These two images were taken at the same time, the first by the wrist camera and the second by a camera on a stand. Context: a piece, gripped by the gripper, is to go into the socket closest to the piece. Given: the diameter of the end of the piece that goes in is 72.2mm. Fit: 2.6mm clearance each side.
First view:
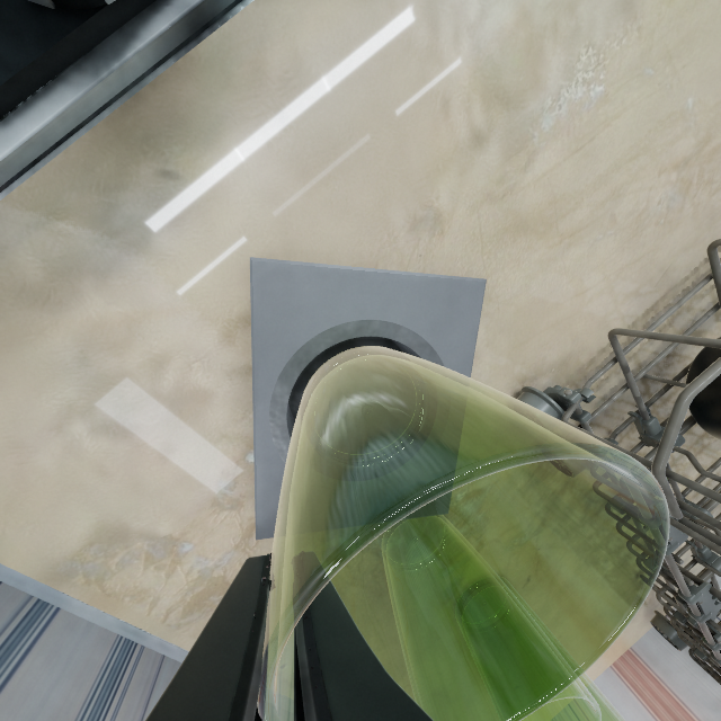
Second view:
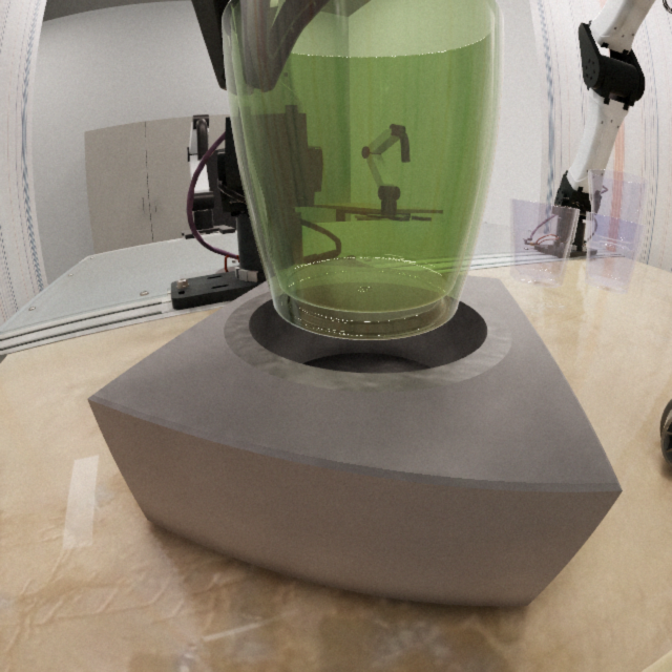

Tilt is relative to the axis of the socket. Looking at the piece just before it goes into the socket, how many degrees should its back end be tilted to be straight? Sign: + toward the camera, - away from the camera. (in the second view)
-5°
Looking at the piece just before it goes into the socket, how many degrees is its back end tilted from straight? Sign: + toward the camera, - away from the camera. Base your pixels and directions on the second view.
+5°
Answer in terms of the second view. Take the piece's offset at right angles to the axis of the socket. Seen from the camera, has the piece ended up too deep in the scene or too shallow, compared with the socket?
Too deep
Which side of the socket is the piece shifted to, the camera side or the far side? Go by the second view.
The far side, 5.3 mm.
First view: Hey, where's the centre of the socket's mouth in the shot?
(366, 413)
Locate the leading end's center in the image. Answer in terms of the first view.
(365, 406)
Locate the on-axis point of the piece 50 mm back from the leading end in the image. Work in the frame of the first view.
(406, 479)
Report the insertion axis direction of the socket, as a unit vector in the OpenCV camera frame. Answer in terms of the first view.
[-0.24, -0.24, 0.94]
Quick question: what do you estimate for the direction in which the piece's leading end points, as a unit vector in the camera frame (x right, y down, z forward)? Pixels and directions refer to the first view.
[-0.25, -0.31, 0.92]
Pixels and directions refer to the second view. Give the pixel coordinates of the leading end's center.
(365, 297)
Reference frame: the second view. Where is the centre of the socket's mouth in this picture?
(368, 313)
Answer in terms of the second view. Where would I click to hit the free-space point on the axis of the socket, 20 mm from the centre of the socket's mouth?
(369, 252)
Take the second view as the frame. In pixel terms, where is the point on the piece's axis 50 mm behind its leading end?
(366, 145)
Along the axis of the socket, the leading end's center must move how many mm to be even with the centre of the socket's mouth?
3.5 mm
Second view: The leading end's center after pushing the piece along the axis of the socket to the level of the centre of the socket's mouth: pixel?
(365, 307)
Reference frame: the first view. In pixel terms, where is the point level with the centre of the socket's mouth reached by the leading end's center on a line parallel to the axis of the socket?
(363, 404)
